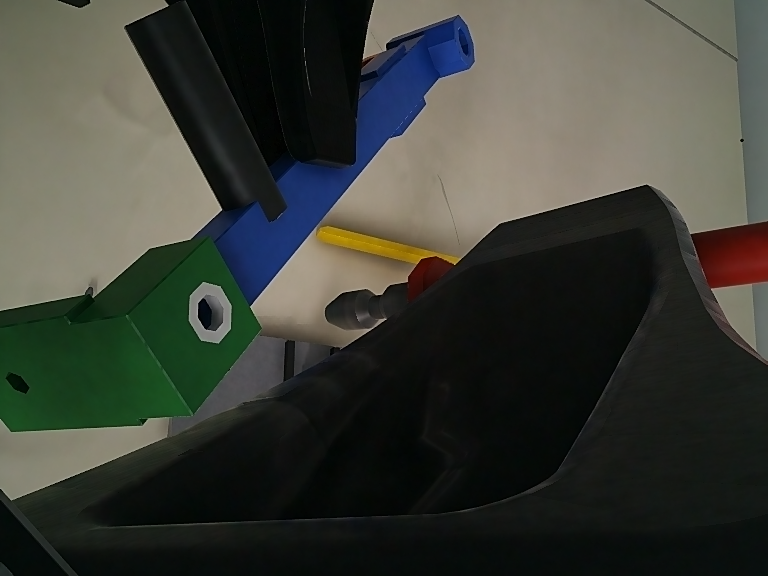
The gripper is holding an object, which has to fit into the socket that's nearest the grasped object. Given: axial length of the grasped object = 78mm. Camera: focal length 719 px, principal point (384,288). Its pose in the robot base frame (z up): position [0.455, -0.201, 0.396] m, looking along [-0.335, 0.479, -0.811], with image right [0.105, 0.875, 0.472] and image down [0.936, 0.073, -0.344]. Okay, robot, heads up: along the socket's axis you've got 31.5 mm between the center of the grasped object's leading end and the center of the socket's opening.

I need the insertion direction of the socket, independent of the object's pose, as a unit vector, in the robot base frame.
[-0.14, -0.51, -0.85]
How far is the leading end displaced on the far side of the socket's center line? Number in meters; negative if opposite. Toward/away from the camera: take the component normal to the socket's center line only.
-0.007
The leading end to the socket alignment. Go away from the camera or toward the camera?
away
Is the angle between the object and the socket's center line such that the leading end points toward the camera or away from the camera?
away
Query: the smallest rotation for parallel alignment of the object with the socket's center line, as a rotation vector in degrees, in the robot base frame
[-6, -1, 1]
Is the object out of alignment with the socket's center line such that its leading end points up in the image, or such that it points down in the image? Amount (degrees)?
0.7° down
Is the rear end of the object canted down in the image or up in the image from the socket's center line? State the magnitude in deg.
0.7° up
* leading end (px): (330,314)
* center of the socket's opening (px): (210,312)
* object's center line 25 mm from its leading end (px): (468,294)
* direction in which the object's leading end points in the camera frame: [-0.80, 0.13, 0.59]
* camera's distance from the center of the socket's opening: 13.8 cm
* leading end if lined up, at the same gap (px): (351,292)
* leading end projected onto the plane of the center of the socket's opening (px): (185,332)
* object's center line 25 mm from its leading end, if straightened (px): (477,295)
